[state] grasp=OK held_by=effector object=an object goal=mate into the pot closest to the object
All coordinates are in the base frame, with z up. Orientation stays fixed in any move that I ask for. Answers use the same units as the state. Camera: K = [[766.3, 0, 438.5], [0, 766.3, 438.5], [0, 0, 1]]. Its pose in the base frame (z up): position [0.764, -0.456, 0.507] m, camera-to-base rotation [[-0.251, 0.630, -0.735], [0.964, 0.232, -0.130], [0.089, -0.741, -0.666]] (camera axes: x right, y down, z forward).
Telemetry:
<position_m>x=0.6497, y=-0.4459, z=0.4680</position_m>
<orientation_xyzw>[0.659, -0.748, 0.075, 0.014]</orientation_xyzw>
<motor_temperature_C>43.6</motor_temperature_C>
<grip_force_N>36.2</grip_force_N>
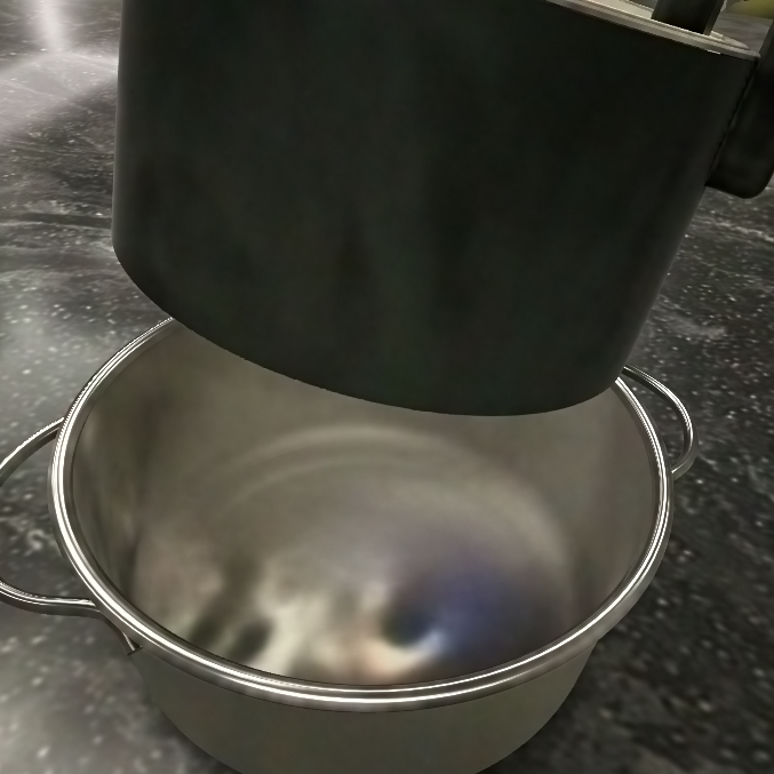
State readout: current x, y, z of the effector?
x=0.6497, y=-0.4459, z=0.4680
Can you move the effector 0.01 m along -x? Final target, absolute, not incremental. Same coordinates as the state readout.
x=0.6397, y=-0.4459, z=0.4680
